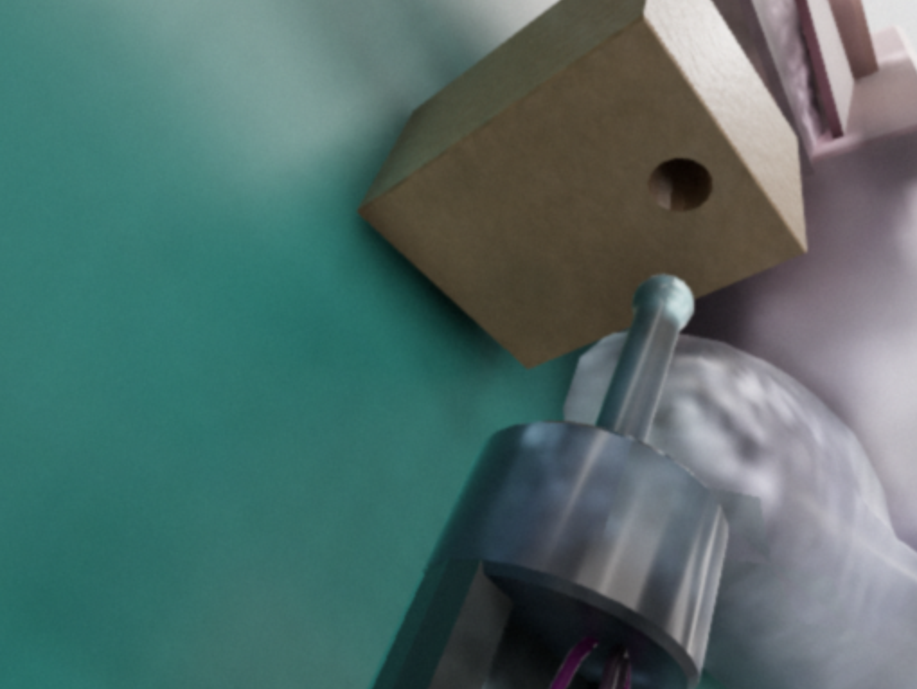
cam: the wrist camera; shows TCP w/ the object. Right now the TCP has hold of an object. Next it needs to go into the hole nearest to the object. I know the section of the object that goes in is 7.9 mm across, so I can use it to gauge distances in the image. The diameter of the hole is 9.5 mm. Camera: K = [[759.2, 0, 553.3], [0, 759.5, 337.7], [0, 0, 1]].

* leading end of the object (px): (669, 284)
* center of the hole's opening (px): (680, 185)
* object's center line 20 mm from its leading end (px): (630, 403)
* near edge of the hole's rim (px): (682, 157)
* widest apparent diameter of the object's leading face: 48 px
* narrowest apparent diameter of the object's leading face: 34 px
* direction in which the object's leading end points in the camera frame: [0.32, -0.72, 0.62]
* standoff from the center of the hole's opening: 21 mm
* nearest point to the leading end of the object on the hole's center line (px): (671, 279)
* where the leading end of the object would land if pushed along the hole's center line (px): (678, 190)

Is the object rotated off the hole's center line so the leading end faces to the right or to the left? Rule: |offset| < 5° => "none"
right

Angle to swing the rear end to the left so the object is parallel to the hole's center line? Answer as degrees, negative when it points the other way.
-9

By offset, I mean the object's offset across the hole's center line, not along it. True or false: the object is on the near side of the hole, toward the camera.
False

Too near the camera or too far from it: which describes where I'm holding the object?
Too far from it.

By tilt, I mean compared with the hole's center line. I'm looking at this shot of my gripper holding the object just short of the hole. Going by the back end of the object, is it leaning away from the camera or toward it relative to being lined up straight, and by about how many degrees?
Away from the camera, 2°

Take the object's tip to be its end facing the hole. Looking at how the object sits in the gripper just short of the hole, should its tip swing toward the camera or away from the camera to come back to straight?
Its tip should swing 2° away from the camera.
